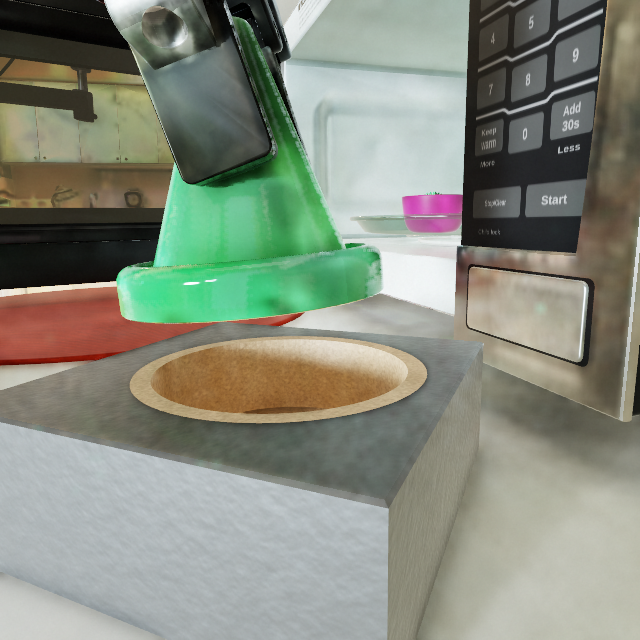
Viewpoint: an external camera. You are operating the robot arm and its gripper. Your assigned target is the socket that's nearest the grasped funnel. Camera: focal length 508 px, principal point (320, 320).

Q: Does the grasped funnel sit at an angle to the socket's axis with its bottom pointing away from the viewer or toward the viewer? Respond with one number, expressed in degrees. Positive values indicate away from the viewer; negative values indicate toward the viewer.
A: -1
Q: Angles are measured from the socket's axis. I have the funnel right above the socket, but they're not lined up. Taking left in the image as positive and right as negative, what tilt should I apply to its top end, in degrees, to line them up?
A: -4°
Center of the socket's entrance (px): (281, 367)
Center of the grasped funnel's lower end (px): (256, 297)
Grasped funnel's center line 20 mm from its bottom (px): (248, 224)
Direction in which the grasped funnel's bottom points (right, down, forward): [0.09, 0.98, 0.18]
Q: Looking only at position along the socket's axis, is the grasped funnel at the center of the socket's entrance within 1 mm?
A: No
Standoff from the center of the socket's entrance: 20.3 mm
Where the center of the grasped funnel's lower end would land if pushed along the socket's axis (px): (259, 369)
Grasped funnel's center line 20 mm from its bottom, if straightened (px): (253, 223)
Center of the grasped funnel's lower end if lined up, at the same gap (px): (279, 296)
